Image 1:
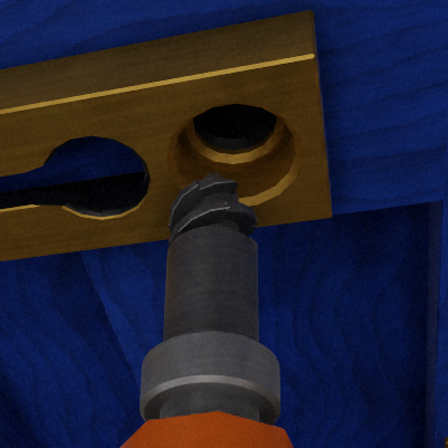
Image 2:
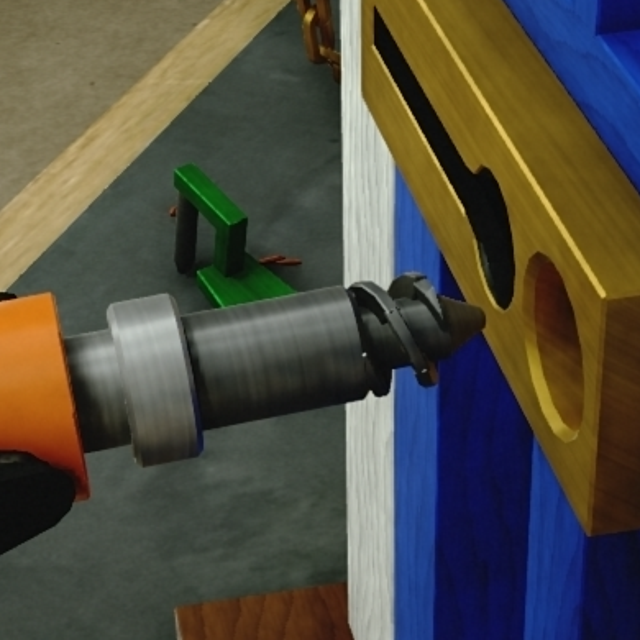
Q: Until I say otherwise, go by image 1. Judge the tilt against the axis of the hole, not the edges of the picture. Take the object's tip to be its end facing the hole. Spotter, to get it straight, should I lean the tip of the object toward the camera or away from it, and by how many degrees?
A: Away from the camera, 4°
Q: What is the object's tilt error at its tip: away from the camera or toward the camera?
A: The tip is off by 4° toward the camera.
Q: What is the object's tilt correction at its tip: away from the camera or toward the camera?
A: The tip needs 4° away from the camera.
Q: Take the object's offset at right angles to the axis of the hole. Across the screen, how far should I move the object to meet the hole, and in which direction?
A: 2.8 mm to the right
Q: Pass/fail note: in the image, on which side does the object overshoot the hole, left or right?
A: Left
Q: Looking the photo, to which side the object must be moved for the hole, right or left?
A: Right
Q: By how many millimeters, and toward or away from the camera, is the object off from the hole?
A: 2.7 mm toward the camera.
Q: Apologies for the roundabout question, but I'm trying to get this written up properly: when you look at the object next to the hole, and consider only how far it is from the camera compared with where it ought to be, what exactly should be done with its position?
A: Move it farther from the camera
